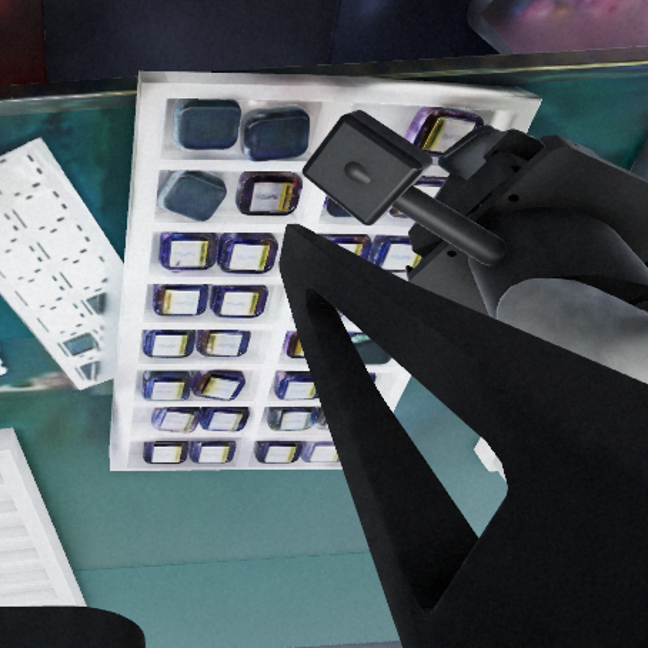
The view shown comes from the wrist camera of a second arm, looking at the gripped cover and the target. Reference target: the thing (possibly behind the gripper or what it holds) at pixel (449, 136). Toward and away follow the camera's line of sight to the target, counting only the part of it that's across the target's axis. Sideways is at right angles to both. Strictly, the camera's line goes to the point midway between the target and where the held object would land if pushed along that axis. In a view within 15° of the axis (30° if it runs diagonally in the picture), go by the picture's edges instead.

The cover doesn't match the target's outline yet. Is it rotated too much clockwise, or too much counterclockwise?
It's rotated too much clockwise.

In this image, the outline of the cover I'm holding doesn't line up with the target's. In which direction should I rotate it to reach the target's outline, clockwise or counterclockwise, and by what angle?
Counterclockwise, 24°.

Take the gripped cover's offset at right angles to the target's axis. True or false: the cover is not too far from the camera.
True

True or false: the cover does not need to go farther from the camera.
False

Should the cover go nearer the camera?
No

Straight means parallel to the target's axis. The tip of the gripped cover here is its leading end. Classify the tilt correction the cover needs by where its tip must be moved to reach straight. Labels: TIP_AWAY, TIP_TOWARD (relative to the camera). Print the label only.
TIP_AWAY

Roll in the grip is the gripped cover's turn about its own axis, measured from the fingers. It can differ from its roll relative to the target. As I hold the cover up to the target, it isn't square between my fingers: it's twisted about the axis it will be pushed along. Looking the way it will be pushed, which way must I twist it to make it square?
Counterclockwise

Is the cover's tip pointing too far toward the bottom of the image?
No

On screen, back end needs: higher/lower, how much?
Higher, 5°
